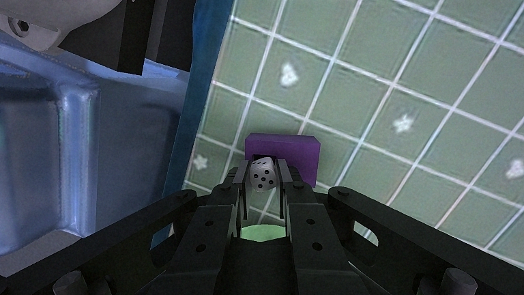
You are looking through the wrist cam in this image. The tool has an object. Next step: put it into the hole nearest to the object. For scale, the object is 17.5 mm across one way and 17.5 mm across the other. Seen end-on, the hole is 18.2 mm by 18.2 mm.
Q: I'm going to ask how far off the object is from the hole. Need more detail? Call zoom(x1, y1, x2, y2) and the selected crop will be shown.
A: zoom(210, 130, 310, 230)
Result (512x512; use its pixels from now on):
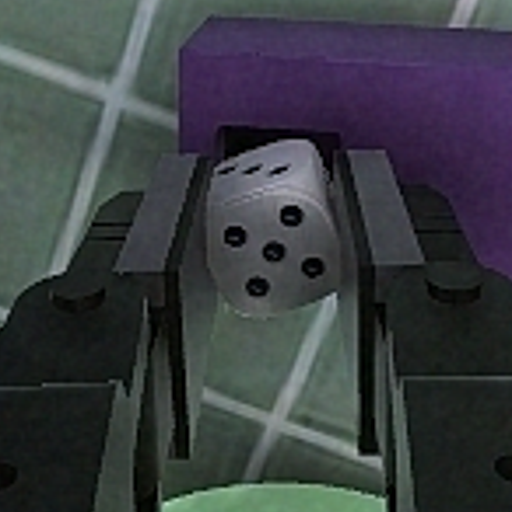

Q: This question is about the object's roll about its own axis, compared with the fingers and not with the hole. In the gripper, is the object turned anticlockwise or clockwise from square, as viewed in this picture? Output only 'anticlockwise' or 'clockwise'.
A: anticlockwise

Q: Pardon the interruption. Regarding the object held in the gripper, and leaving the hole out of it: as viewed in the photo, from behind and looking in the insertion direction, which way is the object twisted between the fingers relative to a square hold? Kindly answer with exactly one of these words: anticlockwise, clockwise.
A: anticlockwise

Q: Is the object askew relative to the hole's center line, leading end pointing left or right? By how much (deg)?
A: 5° left

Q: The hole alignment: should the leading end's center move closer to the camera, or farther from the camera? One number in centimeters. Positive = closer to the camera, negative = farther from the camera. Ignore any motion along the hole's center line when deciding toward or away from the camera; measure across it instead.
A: 0.2

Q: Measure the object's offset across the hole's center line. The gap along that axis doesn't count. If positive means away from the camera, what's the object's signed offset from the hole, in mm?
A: +2 mm

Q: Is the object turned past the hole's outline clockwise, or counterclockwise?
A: counterclockwise

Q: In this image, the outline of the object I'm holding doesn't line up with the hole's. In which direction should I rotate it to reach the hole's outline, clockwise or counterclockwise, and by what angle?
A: Clockwise, 24°.

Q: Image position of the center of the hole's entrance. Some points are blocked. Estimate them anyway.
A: (276, 187)

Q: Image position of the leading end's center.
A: (274, 200)

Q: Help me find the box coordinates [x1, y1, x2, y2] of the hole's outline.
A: [213, 124, 342, 249]

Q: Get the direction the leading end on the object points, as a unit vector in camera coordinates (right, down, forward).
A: [0.01, -0.26, 0.96]

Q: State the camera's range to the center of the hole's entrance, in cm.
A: 13.4 cm

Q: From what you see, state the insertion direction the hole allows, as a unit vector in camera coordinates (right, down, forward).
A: [0.10, -0.26, 0.96]

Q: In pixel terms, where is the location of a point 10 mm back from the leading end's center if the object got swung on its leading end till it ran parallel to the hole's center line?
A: (268, 228)

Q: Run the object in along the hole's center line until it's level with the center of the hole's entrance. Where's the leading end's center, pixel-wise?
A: (275, 197)

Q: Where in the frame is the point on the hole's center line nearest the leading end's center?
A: (275, 190)
